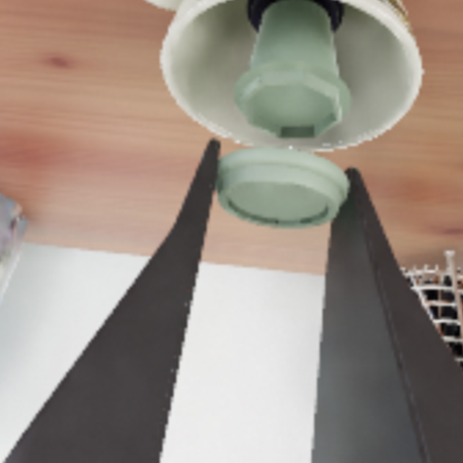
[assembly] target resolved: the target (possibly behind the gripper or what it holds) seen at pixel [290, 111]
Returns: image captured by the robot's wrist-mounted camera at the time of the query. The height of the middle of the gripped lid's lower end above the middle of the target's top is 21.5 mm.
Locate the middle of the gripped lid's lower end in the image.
(278, 179)
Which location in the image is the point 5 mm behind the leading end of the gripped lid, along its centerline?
(277, 198)
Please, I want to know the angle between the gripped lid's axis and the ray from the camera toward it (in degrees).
66°
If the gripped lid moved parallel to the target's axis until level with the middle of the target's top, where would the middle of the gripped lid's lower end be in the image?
(283, 112)
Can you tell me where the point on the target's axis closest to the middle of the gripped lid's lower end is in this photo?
(286, 179)
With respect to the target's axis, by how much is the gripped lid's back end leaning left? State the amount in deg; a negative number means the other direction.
0
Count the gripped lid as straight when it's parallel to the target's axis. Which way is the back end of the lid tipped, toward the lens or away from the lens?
Away from the lens
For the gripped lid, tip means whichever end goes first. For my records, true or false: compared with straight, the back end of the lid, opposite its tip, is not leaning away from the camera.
False
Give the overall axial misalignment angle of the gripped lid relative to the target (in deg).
4°
